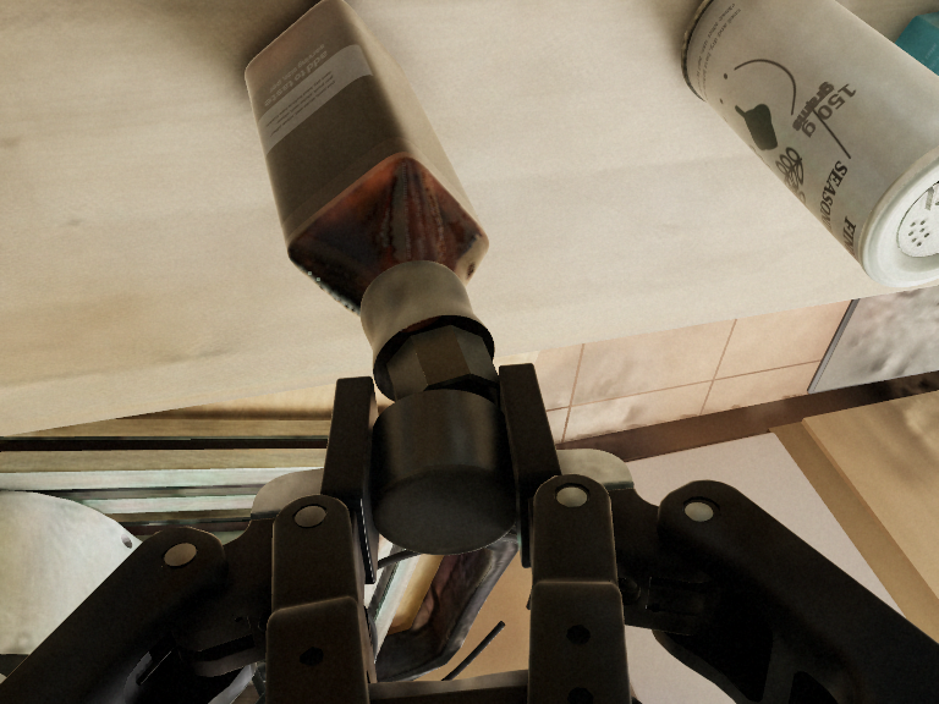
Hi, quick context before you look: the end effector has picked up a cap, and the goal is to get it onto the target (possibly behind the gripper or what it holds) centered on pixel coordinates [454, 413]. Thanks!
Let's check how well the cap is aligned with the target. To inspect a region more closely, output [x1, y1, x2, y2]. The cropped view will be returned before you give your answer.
[280, 330, 520, 570]
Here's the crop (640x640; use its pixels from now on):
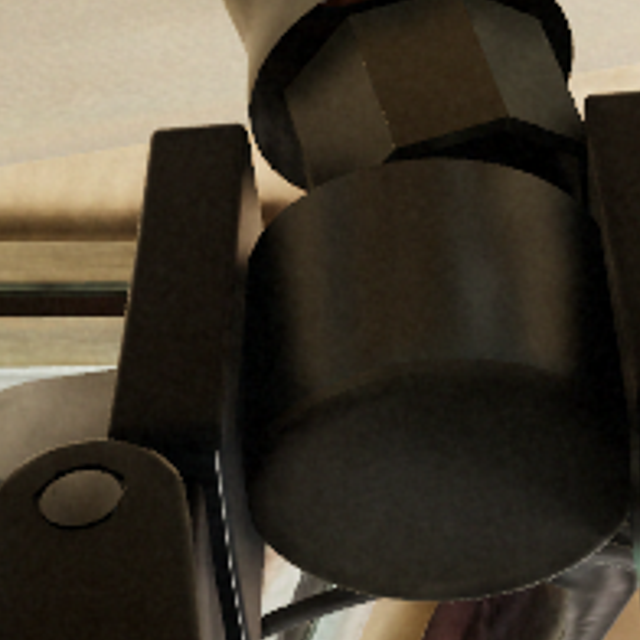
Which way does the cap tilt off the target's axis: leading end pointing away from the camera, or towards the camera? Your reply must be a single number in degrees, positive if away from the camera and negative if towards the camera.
3
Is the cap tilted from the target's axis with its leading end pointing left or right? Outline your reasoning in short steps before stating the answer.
Leading end at (430, 284)
10 mm back along its center line: (437, 396)
If it were straight, that would be at (468, 392)
The difference has a component of 30.4 px left
At about 14.53 px/mm, that's 30.4 / 14.53 = 2.1 mm
Its rear end leans asin(2.1 / 10) = 12° that way, so its leading end points right
So: Right
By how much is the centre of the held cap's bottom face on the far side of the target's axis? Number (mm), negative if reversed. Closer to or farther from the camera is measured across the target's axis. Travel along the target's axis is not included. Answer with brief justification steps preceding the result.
Leading end at (430, 284), target at (467, 222)
Gap along the axis ≈ 6.4 mm
Pushed straight on, it lands at (407, 219)
Its miss has a component of 23.8 px towards the camera
Scale that way ≈ 8.5 px/mm
Offset = 23.8 / 8.5 = 2.8 mm
So: -2.8
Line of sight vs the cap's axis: 50°
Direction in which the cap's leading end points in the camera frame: [-0.07, -0.70, 0.71]
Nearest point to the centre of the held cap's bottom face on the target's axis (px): (491, 287)
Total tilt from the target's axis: 12°
